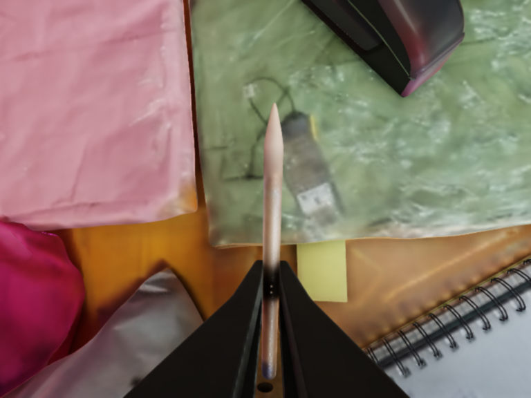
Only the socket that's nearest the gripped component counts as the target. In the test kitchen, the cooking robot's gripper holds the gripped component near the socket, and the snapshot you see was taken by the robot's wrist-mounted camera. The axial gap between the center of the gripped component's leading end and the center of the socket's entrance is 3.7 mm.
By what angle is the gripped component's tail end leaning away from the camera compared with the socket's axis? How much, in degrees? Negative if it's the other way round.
-23
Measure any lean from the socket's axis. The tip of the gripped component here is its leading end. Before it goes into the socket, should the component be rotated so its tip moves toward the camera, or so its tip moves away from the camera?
It should be rotated so its tip moves toward the camera.
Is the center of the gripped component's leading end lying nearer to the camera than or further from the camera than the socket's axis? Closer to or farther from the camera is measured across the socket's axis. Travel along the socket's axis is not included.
Further
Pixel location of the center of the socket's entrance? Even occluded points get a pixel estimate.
(265, 387)
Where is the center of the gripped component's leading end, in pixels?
(268, 374)
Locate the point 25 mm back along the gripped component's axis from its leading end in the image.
(269, 334)
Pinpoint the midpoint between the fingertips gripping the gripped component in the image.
(271, 270)
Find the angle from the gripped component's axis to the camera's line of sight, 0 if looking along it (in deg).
39°
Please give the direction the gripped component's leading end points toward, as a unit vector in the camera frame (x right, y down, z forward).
[-0.01, 0.96, 0.29]
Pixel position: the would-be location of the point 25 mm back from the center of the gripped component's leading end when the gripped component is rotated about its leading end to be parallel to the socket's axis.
(269, 322)
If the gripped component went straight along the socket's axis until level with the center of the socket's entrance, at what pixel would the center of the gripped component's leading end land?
(268, 382)
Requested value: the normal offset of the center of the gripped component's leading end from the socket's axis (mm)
3.9 mm
